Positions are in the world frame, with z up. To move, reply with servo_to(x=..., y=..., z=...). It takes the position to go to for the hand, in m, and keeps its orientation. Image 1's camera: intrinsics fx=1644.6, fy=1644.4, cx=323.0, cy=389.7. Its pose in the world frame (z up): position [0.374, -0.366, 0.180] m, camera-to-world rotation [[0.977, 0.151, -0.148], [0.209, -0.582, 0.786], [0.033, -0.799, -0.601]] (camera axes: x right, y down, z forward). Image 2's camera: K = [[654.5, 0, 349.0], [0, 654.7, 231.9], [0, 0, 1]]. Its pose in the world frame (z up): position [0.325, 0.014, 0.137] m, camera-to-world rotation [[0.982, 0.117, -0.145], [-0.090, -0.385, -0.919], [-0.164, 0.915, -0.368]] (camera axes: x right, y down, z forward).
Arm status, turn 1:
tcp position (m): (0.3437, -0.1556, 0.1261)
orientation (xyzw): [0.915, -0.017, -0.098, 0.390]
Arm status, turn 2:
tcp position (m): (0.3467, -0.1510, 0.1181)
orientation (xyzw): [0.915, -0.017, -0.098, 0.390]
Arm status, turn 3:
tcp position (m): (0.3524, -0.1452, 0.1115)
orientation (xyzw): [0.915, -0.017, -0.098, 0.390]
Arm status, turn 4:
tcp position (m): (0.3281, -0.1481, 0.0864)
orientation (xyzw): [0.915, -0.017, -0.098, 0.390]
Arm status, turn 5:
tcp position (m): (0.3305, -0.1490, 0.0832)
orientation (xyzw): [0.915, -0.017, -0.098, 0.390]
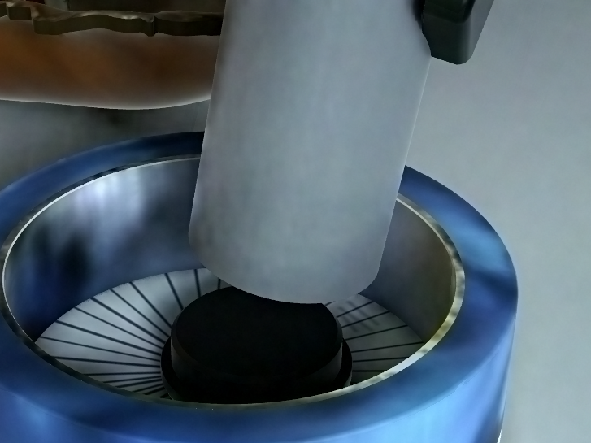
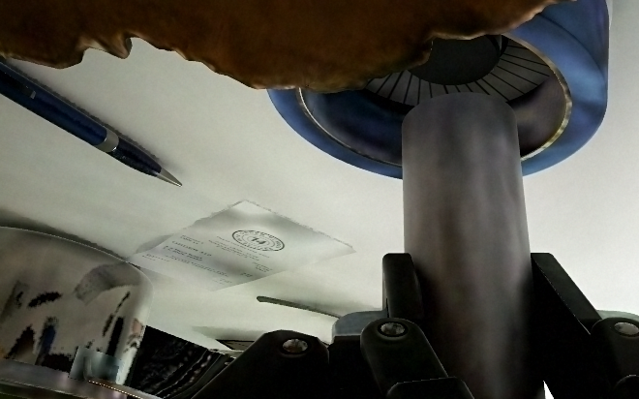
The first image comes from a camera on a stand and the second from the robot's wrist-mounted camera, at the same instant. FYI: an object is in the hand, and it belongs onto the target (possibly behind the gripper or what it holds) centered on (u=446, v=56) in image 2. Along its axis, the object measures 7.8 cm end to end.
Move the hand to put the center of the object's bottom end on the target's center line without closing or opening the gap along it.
servo_to(x=0.3250, y=-0.1448, z=0.0832)

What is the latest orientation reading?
[0.915, -0.017, -0.098, 0.390]

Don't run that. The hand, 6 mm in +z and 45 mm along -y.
servo_to(x=0.3305, y=-0.1940, z=0.0892)

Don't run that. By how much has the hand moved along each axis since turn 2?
(-0.0162, 0.0020, -0.0349)
